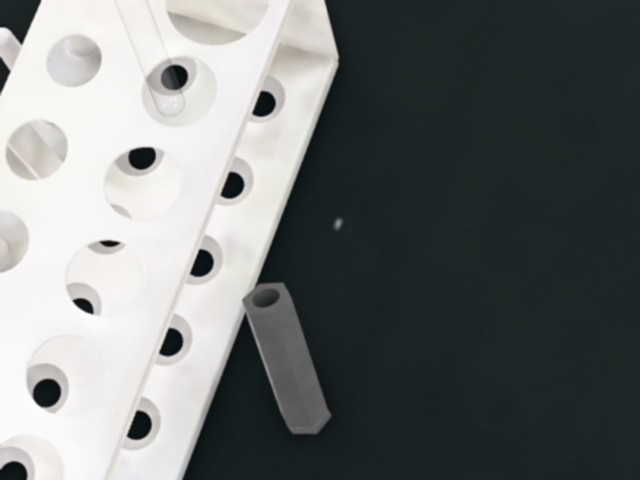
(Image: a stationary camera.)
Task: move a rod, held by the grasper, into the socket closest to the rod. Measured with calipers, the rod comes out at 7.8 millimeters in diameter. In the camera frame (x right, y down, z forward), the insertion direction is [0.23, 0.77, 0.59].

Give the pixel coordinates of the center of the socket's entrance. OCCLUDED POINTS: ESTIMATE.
(266, 298)
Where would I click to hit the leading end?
(173, 111)
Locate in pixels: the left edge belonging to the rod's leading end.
(161, 116)
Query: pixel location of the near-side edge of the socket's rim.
(269, 306)
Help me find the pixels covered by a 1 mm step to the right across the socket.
3.4
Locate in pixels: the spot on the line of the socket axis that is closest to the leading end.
(199, 101)
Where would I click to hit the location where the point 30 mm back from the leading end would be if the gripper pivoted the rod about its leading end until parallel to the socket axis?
(139, 14)
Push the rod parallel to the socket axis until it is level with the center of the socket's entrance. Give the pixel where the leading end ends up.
(242, 307)
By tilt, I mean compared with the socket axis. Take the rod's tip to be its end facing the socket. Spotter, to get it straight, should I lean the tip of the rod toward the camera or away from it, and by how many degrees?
Toward the camera, 5.8°
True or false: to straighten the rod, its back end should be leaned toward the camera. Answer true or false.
false
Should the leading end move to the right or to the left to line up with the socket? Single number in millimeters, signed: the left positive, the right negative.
-7.4
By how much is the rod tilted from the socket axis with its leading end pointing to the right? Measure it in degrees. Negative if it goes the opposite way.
+1.3
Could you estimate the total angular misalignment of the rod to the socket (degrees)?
5.9°
